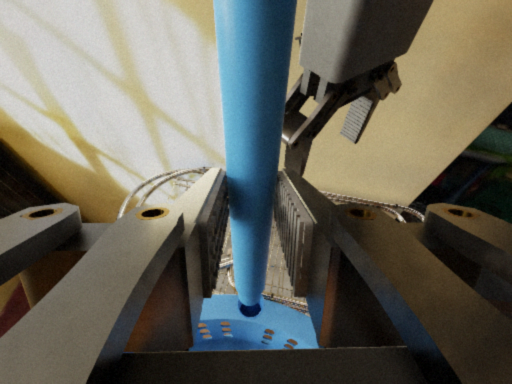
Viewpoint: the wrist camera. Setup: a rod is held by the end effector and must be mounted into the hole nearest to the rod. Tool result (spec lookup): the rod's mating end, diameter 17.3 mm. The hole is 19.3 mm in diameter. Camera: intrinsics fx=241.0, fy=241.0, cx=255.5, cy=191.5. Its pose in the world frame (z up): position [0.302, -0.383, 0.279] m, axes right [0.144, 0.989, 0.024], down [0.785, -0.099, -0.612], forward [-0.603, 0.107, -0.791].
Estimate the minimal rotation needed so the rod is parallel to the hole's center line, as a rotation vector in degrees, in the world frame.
[1, 9, 0]

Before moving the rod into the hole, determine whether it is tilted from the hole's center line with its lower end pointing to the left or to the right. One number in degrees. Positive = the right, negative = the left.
-0.1

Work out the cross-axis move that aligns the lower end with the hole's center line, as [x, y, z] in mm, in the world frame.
[2.8, 0.3, 0.0]

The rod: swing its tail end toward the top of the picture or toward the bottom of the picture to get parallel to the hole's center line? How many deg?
down, 9.4°

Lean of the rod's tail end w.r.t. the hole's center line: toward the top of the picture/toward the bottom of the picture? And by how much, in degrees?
up, 9.4°

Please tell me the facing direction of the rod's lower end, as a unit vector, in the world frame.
[0.16, -0.03, -0.99]

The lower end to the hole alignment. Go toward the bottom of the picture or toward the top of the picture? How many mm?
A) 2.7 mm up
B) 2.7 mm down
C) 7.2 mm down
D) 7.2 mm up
B

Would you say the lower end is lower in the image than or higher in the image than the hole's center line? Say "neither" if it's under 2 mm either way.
higher

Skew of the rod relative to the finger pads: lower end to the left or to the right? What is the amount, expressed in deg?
right, 0.1°

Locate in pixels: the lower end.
[249, 294]

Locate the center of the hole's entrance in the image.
[250, 303]

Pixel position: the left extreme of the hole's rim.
[238, 303]

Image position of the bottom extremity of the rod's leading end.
[249, 306]

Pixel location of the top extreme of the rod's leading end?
[250, 283]

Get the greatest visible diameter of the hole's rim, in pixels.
26 px

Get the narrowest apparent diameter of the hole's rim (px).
24 px

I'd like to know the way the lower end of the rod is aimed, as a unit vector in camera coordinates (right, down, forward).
[-0.03, 0.73, 0.68]

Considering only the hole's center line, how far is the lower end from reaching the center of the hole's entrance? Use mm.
Unclear from nearly end-on: about 0 to 22 mm. A look from the side would settle it.

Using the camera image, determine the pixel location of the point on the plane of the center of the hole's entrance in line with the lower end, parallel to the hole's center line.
[249, 300]

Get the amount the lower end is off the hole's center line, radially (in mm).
2.8 mm
